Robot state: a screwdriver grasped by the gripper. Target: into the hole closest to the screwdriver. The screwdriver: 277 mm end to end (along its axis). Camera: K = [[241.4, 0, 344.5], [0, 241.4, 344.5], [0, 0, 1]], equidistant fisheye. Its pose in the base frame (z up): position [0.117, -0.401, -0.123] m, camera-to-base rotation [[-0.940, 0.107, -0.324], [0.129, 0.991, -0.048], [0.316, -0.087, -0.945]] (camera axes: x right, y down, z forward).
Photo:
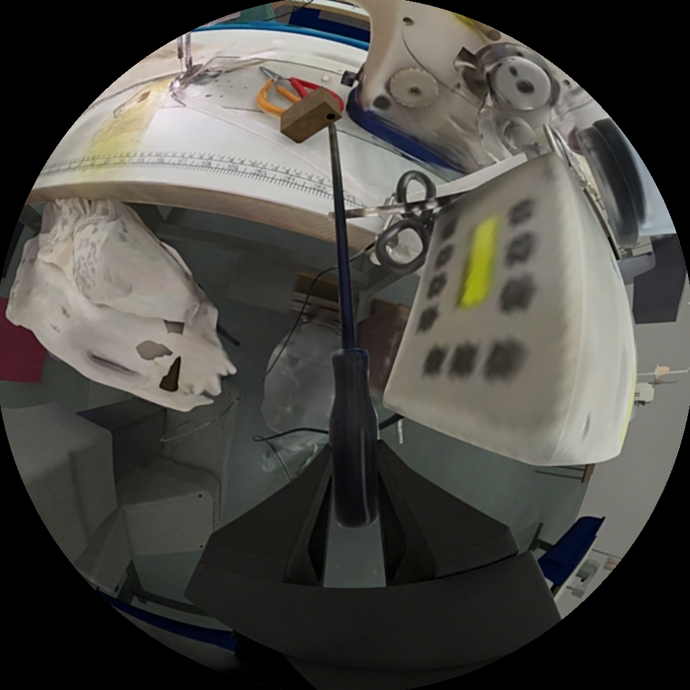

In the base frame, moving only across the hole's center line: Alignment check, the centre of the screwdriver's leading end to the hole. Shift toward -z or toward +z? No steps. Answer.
+z
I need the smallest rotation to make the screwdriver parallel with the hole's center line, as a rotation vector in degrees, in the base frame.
[-4, 0, 5]
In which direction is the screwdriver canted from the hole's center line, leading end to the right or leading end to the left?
right
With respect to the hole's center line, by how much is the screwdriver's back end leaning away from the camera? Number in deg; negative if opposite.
-6
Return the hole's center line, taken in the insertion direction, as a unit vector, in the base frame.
[0.00, -1.00, 0.00]
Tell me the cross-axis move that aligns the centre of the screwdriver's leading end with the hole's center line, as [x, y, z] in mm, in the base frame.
[1.3, 0.0, 3.3]
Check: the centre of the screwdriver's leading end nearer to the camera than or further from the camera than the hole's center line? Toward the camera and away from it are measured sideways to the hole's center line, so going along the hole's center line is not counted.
further
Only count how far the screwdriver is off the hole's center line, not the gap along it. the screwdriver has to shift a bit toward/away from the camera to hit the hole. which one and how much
toward, 3.5 mm
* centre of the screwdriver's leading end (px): (331, 121)
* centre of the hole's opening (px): (330, 116)
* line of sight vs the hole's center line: 33°
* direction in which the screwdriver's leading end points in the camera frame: [-0.06, -0.99, 0.15]
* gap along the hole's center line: 2.8 mm
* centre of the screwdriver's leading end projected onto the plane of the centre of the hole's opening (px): (331, 119)
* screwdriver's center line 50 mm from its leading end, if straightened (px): (338, 156)
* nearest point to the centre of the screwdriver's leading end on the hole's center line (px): (331, 118)
